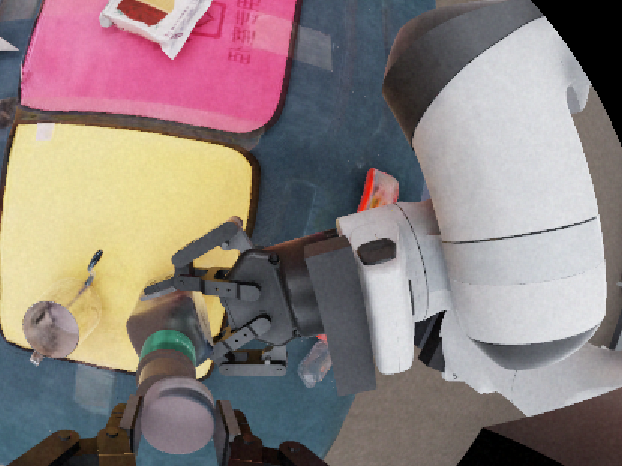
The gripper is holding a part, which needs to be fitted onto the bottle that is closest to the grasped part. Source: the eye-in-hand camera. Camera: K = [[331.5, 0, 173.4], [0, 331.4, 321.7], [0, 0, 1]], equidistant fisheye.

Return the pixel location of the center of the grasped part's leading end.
(178, 405)

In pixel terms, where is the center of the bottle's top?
(163, 397)

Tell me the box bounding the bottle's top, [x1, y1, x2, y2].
[136, 374, 191, 419]

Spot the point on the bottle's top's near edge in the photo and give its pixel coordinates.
(165, 373)

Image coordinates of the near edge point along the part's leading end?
(181, 375)

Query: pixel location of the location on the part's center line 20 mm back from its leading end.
(178, 427)

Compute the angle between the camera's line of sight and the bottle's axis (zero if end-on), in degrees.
34.7°

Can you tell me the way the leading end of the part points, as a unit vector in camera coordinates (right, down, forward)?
[0.03, -0.34, 0.94]

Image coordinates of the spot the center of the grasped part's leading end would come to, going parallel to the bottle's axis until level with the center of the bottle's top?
(178, 402)

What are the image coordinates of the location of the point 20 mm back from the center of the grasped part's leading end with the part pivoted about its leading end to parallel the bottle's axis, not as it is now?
(177, 428)

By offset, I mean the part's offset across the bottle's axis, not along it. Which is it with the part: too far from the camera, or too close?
Too far from the camera, 2.2 mm.

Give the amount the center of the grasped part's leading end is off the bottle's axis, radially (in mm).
8.9 mm
